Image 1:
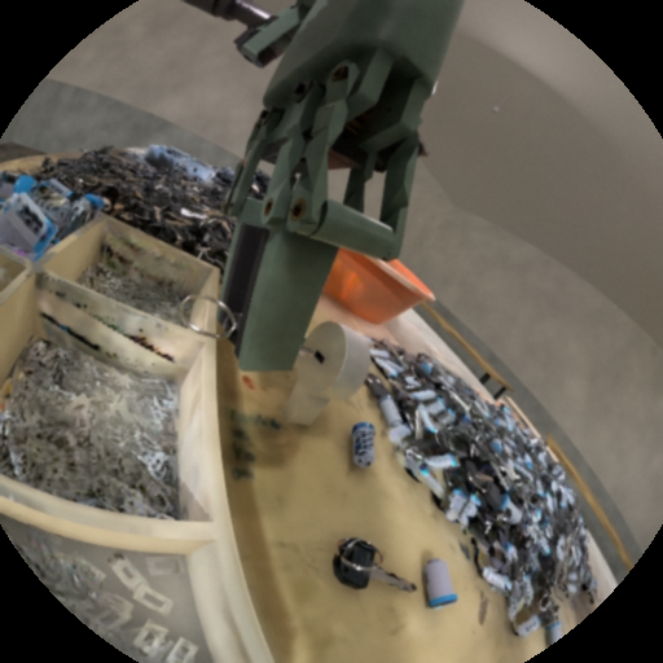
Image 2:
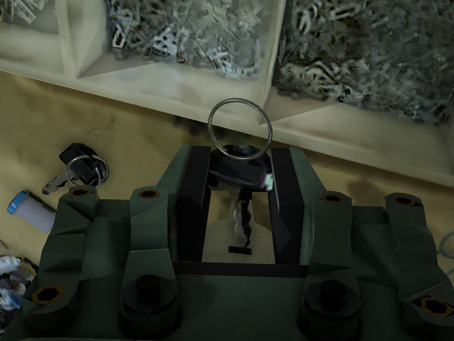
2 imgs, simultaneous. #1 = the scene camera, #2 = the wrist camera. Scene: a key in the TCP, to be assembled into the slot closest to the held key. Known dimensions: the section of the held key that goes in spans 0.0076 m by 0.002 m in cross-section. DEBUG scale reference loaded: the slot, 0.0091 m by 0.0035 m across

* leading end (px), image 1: (313, 354)
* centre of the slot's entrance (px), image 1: (319, 356)
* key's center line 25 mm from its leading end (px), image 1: (279, 343)
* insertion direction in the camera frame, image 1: [0.74, 0.32, 0.59]
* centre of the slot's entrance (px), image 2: (239, 250)
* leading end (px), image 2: (244, 245)
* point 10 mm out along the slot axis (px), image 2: (243, 235)
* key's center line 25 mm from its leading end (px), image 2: (241, 205)
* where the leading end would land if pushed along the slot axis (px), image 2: (243, 250)
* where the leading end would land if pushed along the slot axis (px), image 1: (318, 355)

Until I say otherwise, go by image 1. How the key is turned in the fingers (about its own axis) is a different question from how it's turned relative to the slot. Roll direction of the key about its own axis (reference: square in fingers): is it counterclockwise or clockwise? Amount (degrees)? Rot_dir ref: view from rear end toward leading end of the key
6° clockwise

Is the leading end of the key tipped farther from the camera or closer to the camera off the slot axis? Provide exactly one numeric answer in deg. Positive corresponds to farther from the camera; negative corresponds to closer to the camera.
11

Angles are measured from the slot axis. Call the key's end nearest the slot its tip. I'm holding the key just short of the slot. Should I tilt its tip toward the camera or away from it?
Toward the camera.

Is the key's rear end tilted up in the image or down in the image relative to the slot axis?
down

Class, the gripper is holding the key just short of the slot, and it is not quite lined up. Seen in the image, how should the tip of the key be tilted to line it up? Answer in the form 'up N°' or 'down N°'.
down 2°

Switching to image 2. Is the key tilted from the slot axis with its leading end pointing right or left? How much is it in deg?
11° right

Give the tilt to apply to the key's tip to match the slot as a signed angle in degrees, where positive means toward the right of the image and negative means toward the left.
-11°
